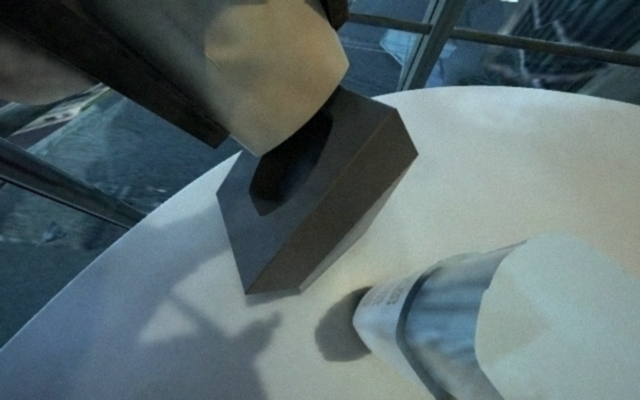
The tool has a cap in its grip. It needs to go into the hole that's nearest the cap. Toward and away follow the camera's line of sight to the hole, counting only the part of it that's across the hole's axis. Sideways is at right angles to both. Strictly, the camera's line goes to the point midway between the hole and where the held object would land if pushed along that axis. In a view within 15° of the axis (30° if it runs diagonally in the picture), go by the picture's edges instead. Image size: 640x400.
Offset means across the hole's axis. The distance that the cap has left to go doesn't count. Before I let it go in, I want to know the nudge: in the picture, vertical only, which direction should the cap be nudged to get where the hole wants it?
Down
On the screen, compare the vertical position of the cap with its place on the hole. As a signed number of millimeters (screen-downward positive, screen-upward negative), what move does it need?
+18 mm
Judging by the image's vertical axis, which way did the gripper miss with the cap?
Up
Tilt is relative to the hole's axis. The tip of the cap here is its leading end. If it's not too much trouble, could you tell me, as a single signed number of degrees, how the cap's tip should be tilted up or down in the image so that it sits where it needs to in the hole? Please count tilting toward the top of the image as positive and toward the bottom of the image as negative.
+13°
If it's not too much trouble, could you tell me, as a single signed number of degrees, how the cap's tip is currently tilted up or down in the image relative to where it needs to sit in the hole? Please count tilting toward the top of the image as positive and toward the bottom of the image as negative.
-13°
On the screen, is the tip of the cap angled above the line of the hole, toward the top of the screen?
No
